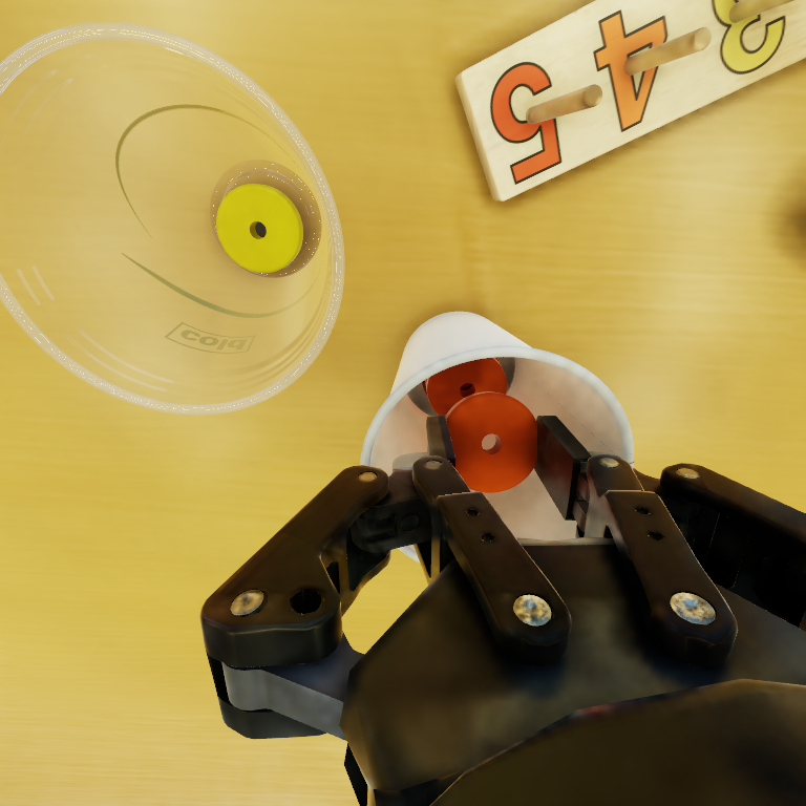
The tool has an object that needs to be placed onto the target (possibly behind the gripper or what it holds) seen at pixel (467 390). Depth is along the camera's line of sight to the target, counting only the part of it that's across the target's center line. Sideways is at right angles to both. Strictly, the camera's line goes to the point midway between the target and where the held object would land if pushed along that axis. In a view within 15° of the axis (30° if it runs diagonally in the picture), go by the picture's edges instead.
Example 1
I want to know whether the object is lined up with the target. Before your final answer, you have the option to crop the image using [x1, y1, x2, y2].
[350, 310, 580, 540]
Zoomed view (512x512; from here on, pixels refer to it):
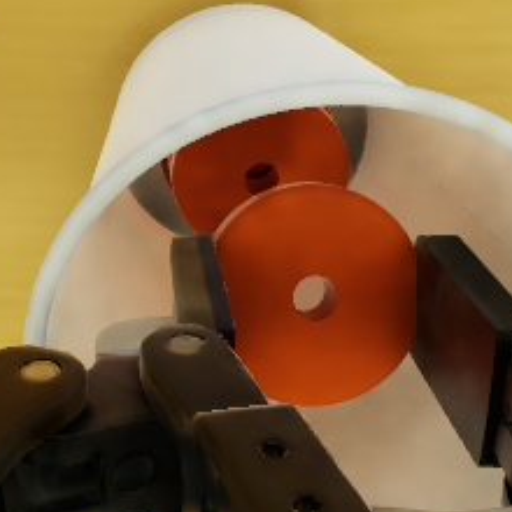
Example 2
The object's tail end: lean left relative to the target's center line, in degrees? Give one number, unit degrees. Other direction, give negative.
-9
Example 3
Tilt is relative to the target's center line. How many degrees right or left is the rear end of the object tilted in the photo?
9° right.
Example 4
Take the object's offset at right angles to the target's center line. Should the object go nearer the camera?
Yes
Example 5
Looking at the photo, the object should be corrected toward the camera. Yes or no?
Yes
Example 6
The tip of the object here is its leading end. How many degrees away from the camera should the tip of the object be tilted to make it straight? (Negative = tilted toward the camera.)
-19°
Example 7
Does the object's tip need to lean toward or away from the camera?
It needs to lean toward the camera.
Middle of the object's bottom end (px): (303, 289)
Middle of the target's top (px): (262, 179)
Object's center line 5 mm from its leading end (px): (309, 294)
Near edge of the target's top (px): (233, 101)
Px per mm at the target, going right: 4.8
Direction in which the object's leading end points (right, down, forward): [-0.03, -0.07, 1.00]
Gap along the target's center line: 41 mm
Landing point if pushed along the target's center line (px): (268, 194)
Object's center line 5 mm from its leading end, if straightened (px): (308, 303)
